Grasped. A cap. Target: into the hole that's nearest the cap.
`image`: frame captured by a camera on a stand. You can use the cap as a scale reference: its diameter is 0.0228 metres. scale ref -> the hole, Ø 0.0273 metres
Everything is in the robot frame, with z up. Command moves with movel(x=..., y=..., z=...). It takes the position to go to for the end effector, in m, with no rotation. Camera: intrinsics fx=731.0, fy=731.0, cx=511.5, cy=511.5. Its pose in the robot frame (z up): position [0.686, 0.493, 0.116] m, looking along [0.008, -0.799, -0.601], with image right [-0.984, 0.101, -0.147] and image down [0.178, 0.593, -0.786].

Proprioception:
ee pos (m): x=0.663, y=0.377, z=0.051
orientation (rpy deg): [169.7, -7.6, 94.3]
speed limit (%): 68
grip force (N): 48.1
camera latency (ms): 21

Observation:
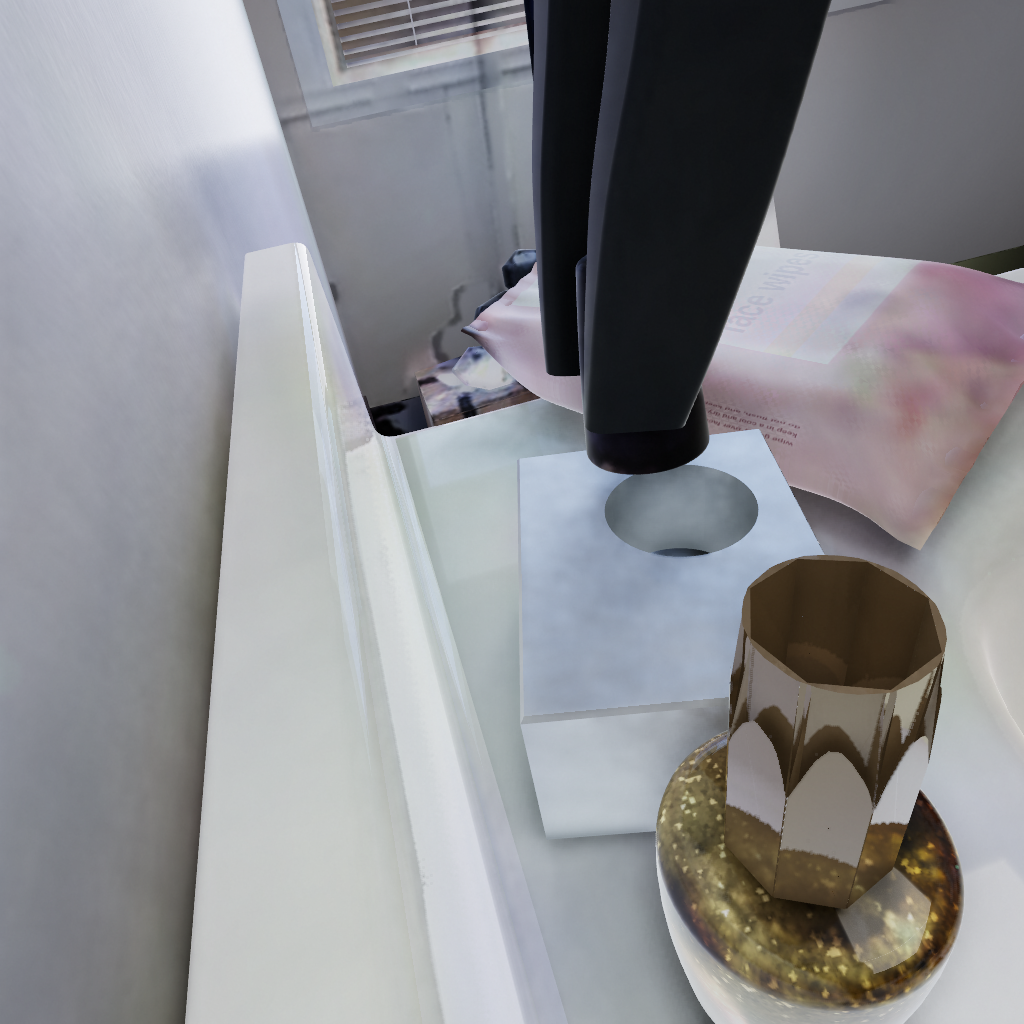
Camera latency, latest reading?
21 ms

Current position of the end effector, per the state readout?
x=0.663, y=0.377, z=0.051
